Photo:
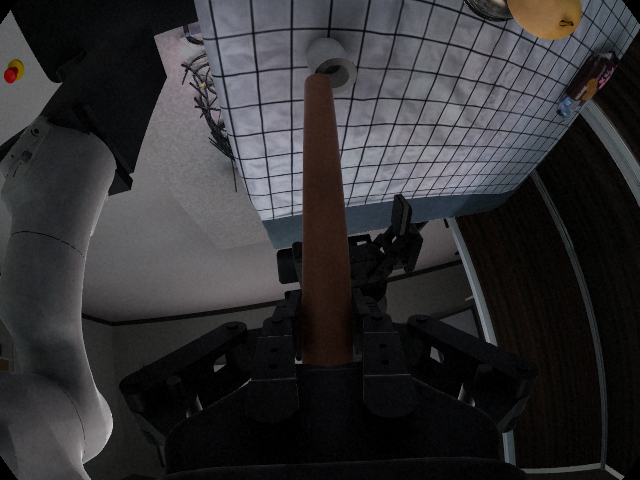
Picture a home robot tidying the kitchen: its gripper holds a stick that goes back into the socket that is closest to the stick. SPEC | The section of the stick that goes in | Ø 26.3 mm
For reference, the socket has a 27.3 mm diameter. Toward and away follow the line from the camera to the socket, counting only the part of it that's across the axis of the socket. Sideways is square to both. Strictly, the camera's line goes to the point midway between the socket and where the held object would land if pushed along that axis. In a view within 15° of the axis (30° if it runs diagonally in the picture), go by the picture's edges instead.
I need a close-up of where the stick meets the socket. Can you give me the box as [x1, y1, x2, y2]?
[270, 10, 400, 140]
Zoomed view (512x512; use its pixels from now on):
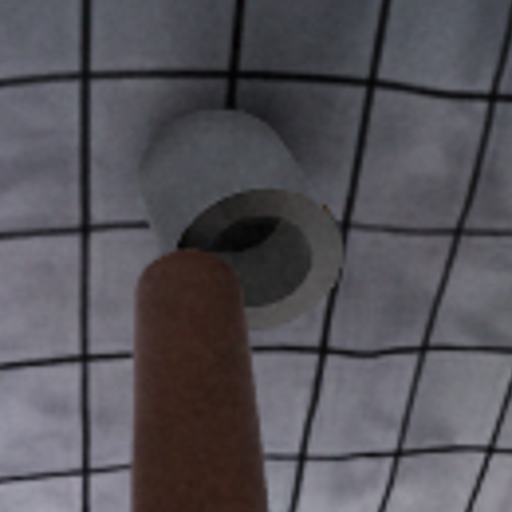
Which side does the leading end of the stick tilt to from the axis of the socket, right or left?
right
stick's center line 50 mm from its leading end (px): (193, 410)
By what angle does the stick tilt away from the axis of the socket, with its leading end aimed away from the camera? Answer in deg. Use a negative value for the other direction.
4.1
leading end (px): (188, 290)
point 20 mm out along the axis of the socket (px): (279, 303)
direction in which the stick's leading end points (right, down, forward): [-0.02, -0.90, 0.43]
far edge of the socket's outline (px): (275, 303)
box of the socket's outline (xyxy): [203, 215, 312, 307]
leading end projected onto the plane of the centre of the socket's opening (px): (186, 285)
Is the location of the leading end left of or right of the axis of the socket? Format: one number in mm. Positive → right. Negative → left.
-18.5
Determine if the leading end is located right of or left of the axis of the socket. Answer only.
left
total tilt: 9.9°
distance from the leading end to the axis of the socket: 18.5 mm
